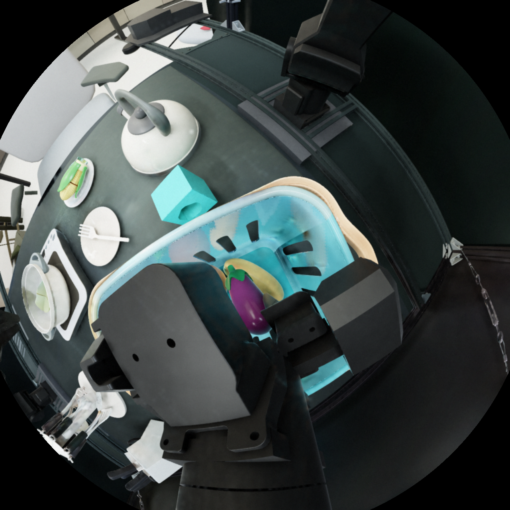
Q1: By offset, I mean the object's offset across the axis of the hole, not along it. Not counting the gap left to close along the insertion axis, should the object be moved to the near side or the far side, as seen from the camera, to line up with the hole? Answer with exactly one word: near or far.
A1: near
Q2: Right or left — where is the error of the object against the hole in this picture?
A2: Right
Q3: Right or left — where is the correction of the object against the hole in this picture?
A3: Left
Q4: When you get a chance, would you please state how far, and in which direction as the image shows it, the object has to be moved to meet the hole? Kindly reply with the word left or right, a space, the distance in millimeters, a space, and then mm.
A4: left 7.1 mm
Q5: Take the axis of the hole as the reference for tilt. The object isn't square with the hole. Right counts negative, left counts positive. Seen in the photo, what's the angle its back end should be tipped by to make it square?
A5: -4°
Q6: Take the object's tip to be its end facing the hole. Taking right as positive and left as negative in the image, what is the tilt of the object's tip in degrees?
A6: 4°
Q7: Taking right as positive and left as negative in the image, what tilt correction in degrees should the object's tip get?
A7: -4°
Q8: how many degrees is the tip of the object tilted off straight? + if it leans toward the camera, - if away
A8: -17°
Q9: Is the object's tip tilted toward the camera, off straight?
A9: No.
